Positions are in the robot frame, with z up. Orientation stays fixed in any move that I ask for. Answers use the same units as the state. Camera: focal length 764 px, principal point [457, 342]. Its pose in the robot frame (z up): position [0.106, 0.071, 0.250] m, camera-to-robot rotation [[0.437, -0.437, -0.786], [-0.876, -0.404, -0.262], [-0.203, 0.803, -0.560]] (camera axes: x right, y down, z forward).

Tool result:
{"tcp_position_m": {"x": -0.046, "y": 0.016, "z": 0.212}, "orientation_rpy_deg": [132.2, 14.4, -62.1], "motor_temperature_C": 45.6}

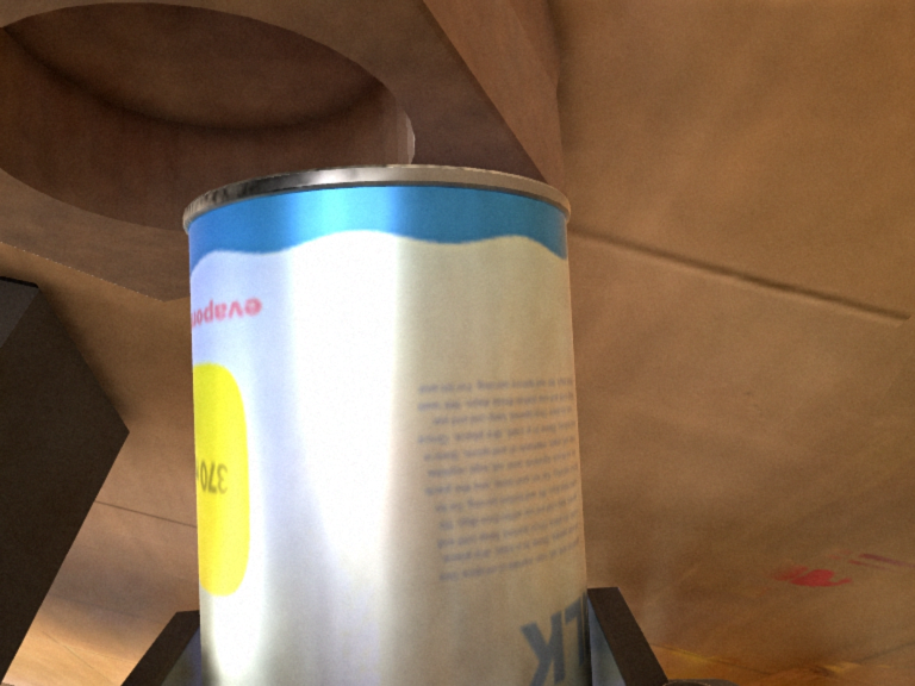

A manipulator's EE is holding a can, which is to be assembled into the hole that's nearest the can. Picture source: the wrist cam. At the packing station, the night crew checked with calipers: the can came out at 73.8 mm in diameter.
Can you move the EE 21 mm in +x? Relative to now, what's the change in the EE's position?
{"x": 0.021, "y": 0.000, "z": 0.000}

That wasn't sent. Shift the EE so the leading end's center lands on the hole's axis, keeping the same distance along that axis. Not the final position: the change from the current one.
{"x": 0.000, "y": 0.032, "z": 0.013}
